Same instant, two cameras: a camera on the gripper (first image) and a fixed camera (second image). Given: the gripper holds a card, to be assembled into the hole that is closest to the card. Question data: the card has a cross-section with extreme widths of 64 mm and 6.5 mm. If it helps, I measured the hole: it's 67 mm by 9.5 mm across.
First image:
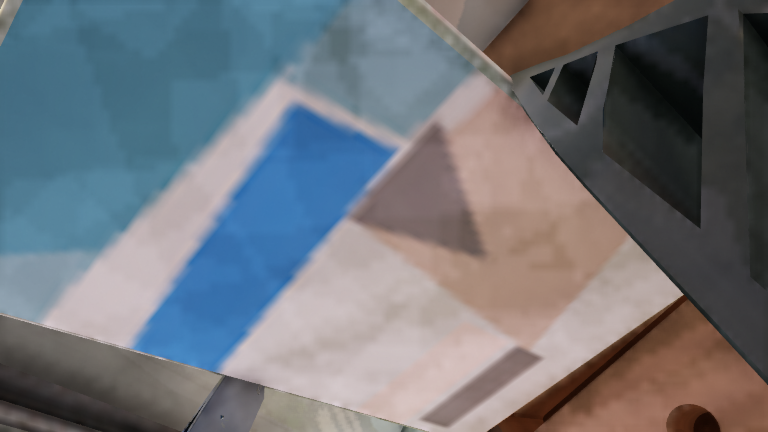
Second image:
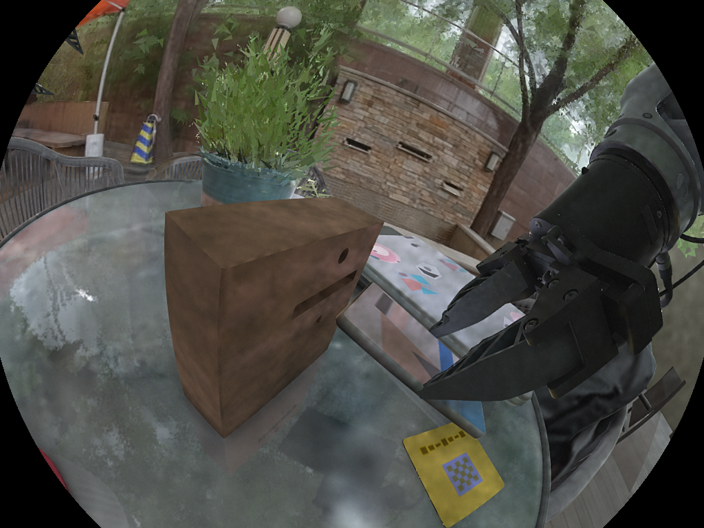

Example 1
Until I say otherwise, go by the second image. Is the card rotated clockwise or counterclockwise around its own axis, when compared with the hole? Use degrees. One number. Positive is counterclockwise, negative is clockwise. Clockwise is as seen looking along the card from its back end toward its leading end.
-8
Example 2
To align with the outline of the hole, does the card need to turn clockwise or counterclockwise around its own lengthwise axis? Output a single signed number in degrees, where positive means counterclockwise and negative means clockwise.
+8
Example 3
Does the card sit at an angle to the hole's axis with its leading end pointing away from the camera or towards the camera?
Towards
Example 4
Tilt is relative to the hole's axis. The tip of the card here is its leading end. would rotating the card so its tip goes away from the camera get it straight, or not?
yes
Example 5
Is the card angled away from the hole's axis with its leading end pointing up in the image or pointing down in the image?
Up
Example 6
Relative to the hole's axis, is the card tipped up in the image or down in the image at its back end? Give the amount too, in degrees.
Down, 10 degrees
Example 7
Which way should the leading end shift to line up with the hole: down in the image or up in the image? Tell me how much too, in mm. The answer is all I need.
Down, 5 mm
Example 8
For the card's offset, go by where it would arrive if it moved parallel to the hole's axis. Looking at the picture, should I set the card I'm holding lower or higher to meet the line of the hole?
lower
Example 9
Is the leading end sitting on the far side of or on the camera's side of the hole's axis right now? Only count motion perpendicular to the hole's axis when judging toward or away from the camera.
Far side
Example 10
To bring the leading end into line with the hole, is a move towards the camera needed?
Yes
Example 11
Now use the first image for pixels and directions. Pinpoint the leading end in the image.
(574, 355)
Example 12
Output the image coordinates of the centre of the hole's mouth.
(607, 338)
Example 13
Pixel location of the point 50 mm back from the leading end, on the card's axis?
(400, 269)
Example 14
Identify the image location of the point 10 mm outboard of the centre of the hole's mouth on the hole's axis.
(594, 331)
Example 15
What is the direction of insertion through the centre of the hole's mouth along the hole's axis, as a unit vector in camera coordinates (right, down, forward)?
[0.59, 0.31, 0.74]
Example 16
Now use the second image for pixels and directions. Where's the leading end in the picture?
(355, 297)
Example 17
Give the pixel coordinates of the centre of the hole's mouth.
(329, 290)
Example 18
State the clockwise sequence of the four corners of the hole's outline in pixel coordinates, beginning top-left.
(295, 306), (358, 269), (353, 280), (290, 320)
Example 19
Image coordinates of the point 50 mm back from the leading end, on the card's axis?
(418, 352)
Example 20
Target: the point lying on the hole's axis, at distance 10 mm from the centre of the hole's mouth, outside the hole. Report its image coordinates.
(343, 300)
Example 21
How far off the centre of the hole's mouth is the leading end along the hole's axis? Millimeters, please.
14 mm
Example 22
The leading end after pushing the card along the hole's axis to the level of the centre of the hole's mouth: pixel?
(336, 284)
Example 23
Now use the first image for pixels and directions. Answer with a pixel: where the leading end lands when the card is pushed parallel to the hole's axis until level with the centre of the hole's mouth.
(595, 363)
